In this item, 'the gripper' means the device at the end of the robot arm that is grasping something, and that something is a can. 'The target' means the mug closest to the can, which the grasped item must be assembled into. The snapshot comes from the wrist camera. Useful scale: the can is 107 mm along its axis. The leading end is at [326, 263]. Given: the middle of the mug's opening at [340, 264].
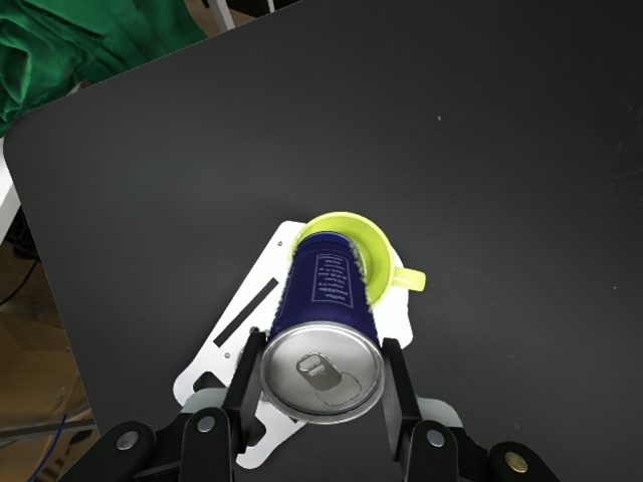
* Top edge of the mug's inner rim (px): [340, 215]
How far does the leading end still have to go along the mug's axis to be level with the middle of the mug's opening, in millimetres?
Can't tell exactly when looking along the axis: roughly 3 to 28 mm. A side view would help.
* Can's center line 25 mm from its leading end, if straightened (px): [326, 261]
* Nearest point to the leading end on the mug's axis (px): [342, 263]
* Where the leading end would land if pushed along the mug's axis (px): [326, 264]
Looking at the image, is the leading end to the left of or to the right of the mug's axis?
Left
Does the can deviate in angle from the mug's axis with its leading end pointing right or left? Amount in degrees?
1.0° right
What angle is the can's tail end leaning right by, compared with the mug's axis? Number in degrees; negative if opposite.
-1.0
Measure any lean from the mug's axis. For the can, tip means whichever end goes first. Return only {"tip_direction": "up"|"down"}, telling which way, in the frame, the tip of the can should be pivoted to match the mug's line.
{"tip_direction": "down"}
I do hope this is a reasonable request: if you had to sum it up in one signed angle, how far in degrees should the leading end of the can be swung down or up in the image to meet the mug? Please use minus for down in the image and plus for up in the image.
-27.1°
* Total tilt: 27.2°
